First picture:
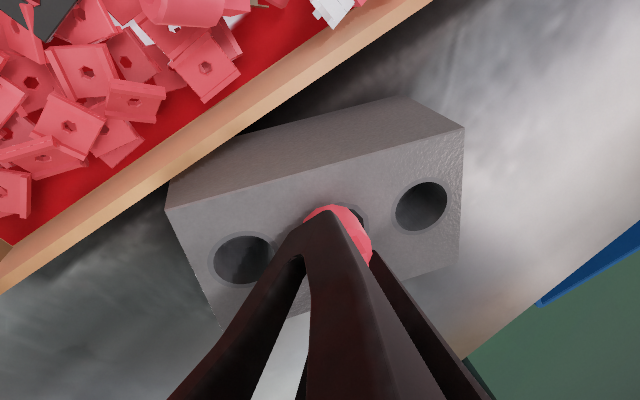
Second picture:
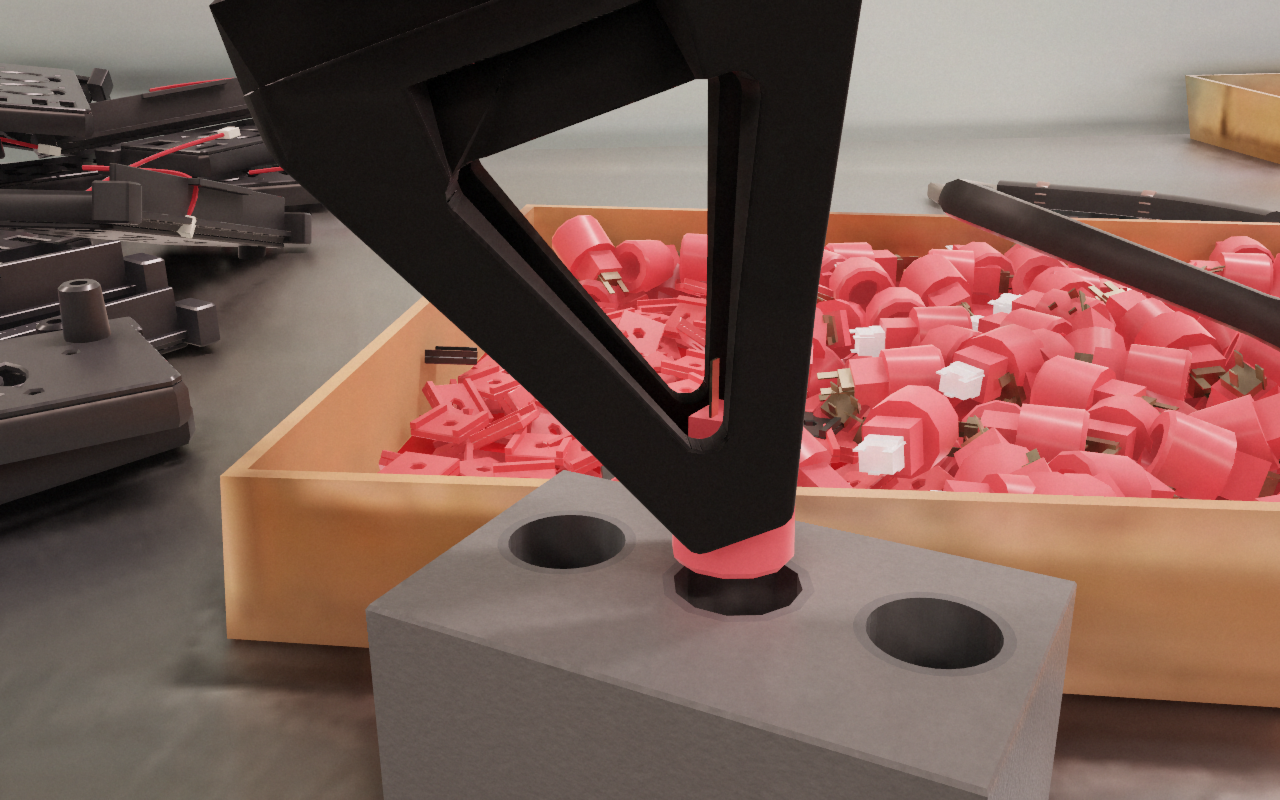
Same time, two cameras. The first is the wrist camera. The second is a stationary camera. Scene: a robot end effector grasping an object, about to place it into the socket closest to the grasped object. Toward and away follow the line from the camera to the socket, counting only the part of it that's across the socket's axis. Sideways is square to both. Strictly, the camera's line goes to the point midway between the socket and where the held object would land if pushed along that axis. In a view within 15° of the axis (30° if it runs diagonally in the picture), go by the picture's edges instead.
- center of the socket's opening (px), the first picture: (336, 233)
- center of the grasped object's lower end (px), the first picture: (328, 229)
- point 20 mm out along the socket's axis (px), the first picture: (359, 277)
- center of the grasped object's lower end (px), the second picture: (732, 556)
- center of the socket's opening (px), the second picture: (737, 582)
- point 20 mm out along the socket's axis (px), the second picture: (740, 452)
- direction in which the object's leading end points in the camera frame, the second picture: [0.00, 0.96, 0.28]
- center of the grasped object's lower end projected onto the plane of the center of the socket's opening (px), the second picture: (732, 568)
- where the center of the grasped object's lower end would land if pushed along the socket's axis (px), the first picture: (326, 226)

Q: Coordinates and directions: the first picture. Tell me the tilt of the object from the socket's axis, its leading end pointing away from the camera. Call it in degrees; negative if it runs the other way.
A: 5

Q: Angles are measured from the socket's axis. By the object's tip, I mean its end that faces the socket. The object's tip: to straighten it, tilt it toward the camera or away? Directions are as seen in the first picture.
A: Toward, by 5°.

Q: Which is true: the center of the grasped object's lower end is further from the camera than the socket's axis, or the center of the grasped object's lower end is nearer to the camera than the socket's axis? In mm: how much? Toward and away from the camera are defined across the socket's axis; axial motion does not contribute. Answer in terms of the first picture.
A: nearer, 4.0 mm

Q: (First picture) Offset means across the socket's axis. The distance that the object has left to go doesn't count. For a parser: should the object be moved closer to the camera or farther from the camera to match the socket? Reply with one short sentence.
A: It should be moved farther from the camera.

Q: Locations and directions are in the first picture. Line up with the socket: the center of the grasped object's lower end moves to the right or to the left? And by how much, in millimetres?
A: right, 1.5 mm
